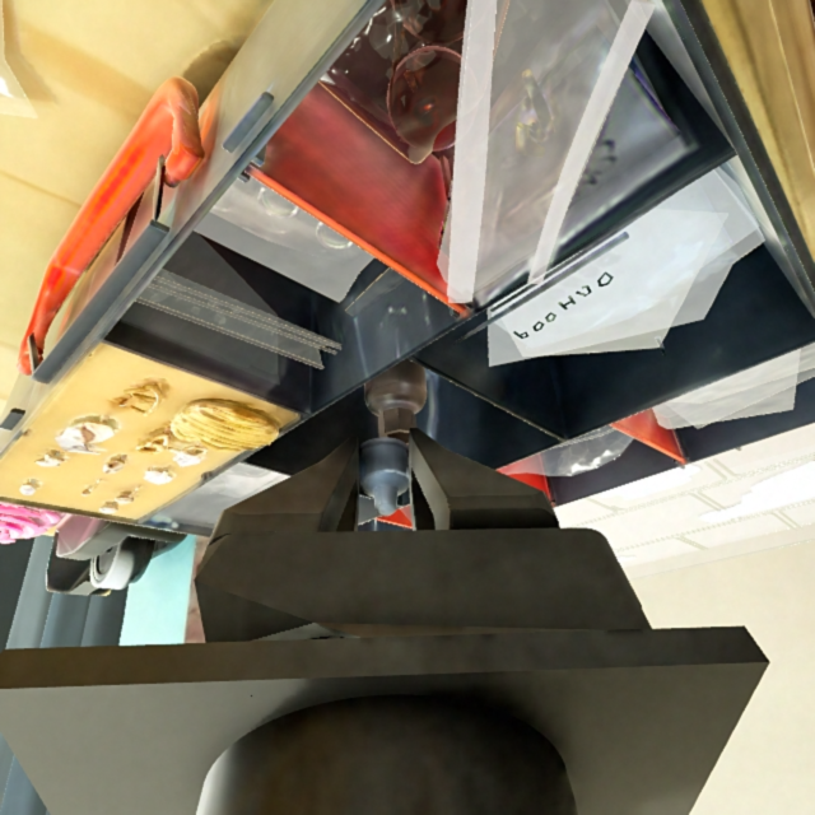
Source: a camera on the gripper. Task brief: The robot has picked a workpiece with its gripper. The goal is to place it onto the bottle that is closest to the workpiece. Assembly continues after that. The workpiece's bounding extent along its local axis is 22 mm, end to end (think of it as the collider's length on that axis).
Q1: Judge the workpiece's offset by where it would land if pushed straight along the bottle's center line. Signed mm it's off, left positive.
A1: 5 mm
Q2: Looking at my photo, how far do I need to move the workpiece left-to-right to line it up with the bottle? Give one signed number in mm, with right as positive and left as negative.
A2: +5 mm
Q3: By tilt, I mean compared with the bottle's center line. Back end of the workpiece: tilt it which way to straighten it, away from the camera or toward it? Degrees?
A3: Away from the camera, 10°
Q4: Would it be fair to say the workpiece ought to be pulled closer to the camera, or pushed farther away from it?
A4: pushed
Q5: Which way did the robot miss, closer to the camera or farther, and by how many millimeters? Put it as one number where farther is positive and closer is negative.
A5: -3 mm
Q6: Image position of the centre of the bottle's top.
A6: [398, 438]
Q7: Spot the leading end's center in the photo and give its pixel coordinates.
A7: [382, 451]
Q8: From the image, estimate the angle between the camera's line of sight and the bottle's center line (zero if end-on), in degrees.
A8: 63
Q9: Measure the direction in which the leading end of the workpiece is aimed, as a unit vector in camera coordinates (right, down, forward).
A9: [-0.07, -0.77, 0.63]
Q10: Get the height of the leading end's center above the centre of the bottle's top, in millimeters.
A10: 6
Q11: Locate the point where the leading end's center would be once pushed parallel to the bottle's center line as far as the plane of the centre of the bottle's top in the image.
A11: [382, 435]
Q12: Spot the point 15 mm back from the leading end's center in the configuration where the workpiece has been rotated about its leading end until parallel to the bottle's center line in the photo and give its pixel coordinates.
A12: [385, 495]
